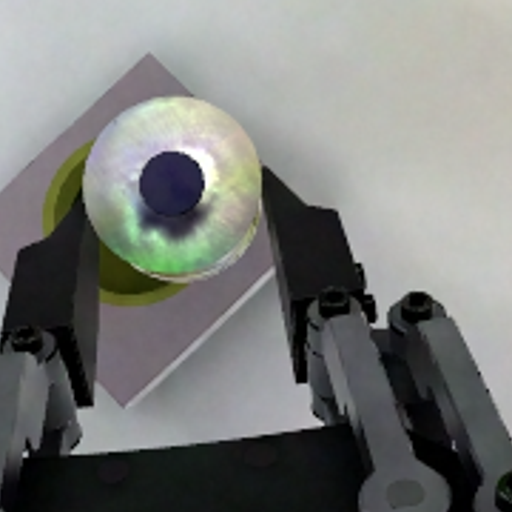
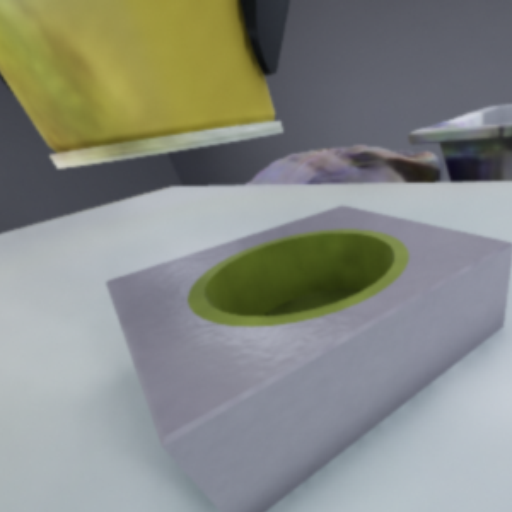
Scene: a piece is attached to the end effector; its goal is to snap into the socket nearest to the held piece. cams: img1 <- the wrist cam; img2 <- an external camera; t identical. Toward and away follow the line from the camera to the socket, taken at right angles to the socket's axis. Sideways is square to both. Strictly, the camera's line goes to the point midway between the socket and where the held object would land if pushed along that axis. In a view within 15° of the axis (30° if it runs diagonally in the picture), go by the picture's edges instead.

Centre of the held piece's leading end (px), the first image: [182, 203]
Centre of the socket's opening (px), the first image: [130, 216]
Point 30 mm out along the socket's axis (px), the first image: [110, 196]
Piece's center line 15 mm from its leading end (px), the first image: [177, 193]
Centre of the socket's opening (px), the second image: [302, 265]
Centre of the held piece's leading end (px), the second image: [182, 148]
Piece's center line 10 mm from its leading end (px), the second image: [152, 79]
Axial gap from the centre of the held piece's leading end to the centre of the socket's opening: 25 mm
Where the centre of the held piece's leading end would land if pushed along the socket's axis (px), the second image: [235, 270]
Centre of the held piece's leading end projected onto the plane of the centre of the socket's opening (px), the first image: [191, 219]
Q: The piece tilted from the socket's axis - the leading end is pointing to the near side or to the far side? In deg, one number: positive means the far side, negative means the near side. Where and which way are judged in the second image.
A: -1.4
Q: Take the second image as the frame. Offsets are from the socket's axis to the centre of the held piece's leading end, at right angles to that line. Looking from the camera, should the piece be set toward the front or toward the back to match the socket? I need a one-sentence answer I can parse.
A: It should be set toward the front.
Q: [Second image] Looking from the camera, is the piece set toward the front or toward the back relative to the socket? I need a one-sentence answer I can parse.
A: It is set toward the back.
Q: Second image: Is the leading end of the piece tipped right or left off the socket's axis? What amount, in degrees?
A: Right, 0.7°
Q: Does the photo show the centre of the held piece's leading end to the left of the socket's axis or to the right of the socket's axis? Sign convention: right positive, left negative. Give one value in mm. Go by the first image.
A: 16
